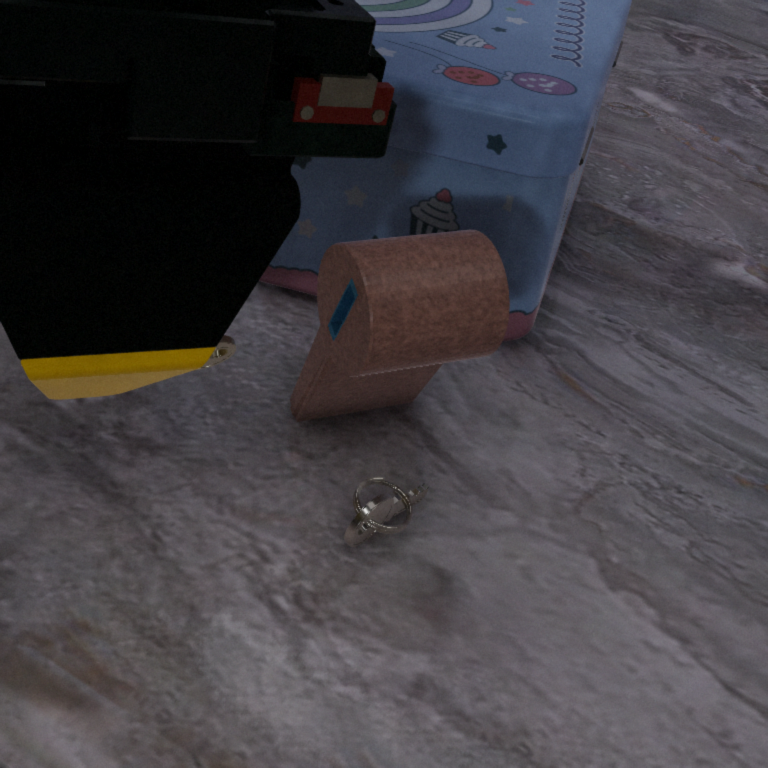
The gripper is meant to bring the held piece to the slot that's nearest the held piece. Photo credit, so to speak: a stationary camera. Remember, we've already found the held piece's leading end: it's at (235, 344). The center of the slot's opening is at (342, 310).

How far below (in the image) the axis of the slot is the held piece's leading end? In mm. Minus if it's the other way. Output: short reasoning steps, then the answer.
Leading end at (235, 344), slot at (342, 310)
Gap along the axis ≈ 25.0 mm
Pushed straight in, it lands at (338, 330)
Its miss has a component of 19.1 px toward the bottom of the picture
Scale that way ≈ 4.35 px/mm
Offset = 19.1 / 4.35 = 4.4 mm
=> 4.4

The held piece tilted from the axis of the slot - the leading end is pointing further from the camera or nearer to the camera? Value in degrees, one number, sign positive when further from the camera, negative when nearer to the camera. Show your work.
Leading end at (235, 344)
10 mm back along its center line: (191, 356)
If it were straight, that would be at (191, 350)
The difference has a component of 2.6 px further from the camera
At about 1.14 px/mm, that's 2.6 / 1.14 = 2.3 mm
Its tail end leans asin(2.3 / 10) = 13° that way, so its leading end points nearer to the camera
=> -13

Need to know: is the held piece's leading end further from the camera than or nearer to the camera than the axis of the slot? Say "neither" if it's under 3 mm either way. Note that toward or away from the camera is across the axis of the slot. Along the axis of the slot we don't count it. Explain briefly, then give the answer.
Leading end at (235, 344), slot at (342, 310)
Gap along the axis ≈ 25.0 mm
Pushed straight in, it lands at (338, 330)
Its miss has a component of 6.2 px further from the camera
Scale that way ≈ 1.65 px/mm
Offset = 6.2 / 1.65 = 3.8 mm
=> further

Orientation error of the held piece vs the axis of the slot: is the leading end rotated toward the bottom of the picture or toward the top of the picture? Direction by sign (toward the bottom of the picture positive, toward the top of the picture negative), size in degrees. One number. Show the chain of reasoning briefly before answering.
Leading end at (235, 344)
10 mm back along its center line: (191, 356)
If it were straight, that would be at (191, 350)
The difference has a component of 6.2 px toward the bottom of the picture
At about 4.56 px/mm, that's 6.2 / 4.56 = 1.4 mm
Its tail end leans asin(1.4 / 10) = 8° that way, so its leading end points toward the top of the picture
=> -8

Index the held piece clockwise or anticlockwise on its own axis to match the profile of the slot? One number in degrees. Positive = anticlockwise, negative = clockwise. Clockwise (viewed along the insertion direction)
6

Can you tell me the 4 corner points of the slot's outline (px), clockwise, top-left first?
(349, 283), (355, 298), (335, 336), (330, 322)

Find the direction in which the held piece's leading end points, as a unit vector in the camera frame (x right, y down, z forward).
[0.94, -0.27, 0.18]

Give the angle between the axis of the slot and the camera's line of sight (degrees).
68
